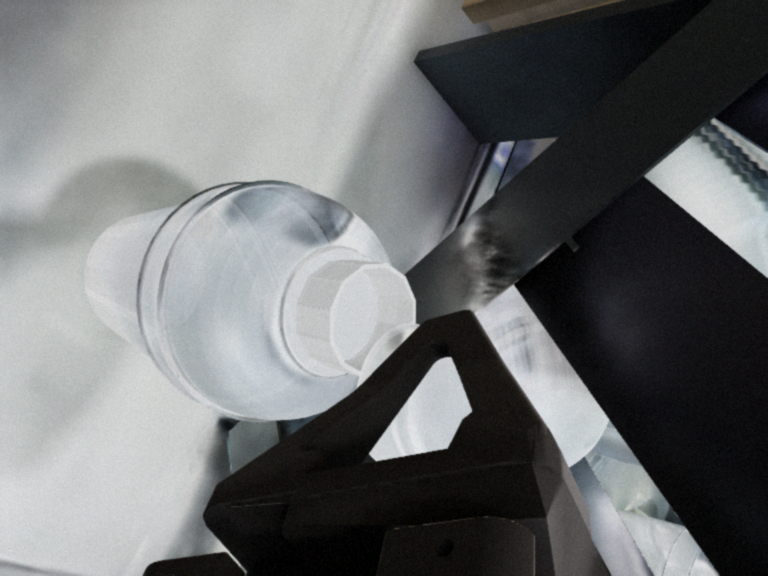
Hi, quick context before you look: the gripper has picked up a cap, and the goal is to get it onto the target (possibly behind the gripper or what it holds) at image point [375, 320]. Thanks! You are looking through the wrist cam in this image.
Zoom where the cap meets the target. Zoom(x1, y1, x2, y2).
zoom(210, 190, 590, 570)
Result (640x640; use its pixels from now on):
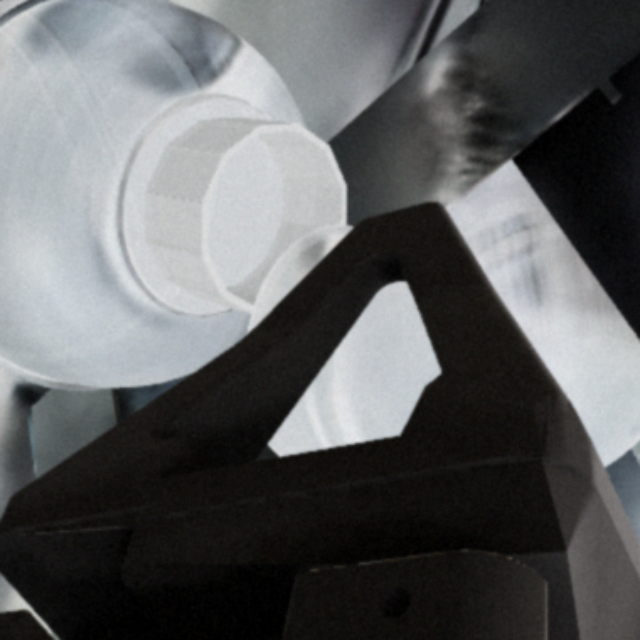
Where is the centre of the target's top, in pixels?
(278, 219)
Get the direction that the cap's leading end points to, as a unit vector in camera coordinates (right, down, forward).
[-0.71, -0.03, 0.70]
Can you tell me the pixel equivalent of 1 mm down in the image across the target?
5.4
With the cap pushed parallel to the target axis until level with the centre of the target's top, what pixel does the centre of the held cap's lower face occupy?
(268, 325)
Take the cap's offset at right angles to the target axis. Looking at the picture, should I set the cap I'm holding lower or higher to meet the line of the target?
higher
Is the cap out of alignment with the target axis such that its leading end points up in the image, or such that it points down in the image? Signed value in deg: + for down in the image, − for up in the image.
5
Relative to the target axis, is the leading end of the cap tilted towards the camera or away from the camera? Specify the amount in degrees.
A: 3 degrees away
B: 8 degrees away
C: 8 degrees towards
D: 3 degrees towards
D
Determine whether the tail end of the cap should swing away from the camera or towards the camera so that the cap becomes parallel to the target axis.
towards
